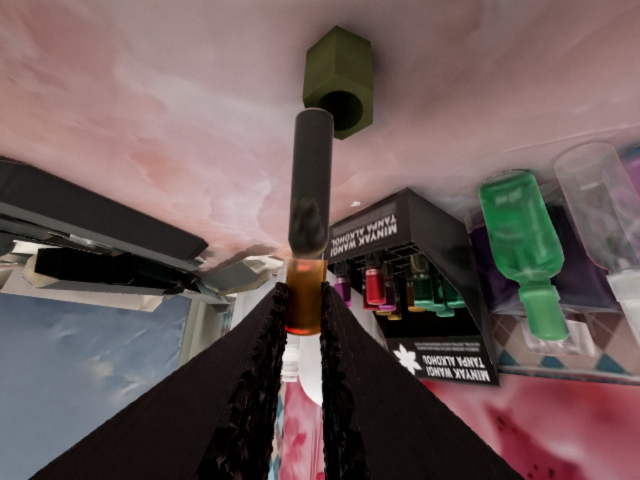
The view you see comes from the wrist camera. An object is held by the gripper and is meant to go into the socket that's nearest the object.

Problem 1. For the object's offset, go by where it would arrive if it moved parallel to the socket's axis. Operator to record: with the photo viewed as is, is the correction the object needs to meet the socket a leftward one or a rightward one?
Rightward

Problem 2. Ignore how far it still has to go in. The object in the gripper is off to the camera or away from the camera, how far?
To the camera, 1 mm.

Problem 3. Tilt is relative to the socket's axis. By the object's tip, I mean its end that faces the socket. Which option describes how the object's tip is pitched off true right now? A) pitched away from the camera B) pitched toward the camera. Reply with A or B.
B
